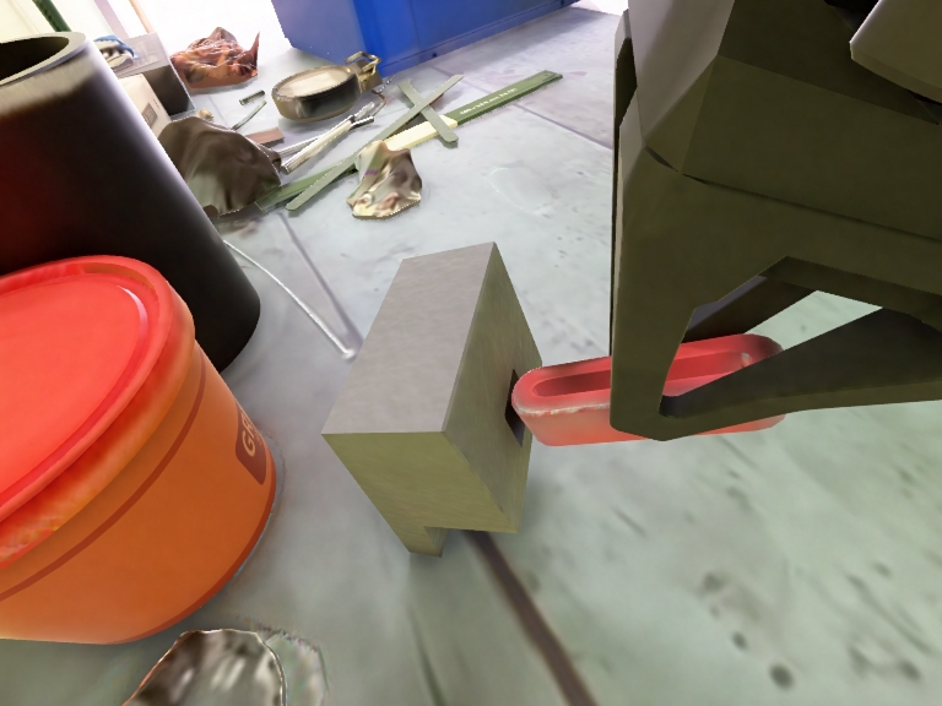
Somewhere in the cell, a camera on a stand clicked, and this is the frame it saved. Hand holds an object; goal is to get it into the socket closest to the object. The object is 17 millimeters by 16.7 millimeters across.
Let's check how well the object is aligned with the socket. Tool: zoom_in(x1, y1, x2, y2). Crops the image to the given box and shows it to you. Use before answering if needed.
zoom_in(440, 190, 800, 550)
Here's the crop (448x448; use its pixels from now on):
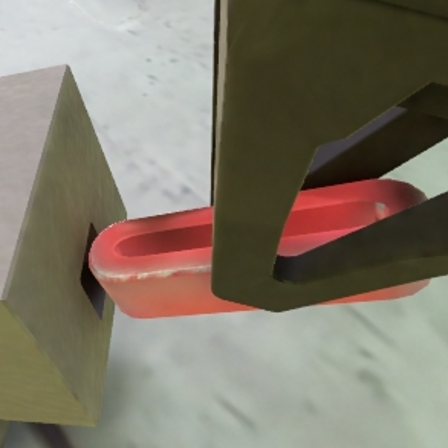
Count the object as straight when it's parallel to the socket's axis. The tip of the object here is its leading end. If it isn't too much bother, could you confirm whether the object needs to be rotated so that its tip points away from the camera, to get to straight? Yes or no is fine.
No
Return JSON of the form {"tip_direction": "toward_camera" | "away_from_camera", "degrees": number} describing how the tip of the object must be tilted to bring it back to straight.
{"tip_direction": "toward_camera", "degrees": 5}
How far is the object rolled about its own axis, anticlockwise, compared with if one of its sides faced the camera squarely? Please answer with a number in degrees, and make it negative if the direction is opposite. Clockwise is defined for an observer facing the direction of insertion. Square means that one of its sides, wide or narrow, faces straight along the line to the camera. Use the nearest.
-35
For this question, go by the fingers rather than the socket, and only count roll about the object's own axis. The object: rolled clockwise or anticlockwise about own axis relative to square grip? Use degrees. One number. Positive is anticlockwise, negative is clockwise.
1
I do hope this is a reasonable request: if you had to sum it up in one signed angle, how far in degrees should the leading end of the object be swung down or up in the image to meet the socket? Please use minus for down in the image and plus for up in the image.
+5°
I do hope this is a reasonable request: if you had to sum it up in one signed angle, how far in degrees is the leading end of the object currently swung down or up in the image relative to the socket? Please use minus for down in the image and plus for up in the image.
-5°
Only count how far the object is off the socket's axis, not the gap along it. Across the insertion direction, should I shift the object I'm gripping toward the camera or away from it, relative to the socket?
I should shift it away from the camera.
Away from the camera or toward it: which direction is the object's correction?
Away from the camera.
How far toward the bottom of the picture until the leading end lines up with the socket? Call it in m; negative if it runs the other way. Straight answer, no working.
-0.0004
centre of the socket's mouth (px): (96, 270)
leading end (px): (101, 272)
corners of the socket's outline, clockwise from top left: (90, 219), (110, 261), (101, 321), (79, 282)
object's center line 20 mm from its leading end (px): (185, 262)
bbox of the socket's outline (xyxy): [79, 219, 110, 321]
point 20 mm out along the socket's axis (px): (178, 267)
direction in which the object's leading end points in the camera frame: [-0.87, 0.17, 0.47]
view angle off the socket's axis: 72°
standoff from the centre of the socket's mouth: 0.0027 m
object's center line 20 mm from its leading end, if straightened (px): (187, 269)
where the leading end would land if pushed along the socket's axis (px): (90, 272)
